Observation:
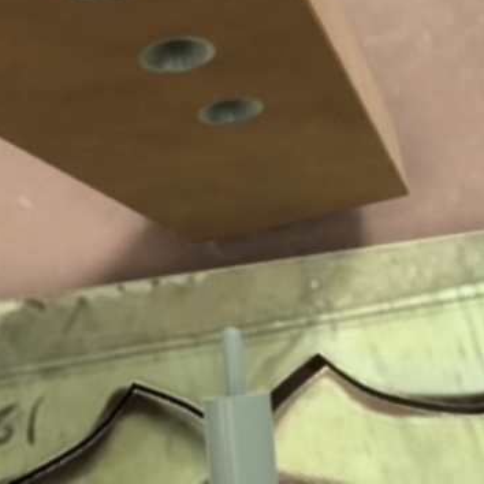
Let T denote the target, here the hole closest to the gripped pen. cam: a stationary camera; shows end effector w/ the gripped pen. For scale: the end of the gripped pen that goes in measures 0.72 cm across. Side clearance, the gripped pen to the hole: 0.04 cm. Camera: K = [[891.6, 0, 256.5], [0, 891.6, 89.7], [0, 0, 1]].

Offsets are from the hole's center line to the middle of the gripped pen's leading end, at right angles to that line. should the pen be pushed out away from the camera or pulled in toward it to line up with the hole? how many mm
pushed out away from the camera, 2 mm
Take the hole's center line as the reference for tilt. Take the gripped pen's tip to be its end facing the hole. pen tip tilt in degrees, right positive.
3
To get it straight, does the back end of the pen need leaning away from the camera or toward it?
Toward the camera
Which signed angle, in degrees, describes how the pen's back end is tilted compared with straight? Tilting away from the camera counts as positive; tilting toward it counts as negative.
+9°
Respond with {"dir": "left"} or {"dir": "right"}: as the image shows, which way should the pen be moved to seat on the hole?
{"dir": "left"}
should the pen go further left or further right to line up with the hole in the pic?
further left
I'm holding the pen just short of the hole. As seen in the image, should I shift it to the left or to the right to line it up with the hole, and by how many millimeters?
To the left, 2 mm
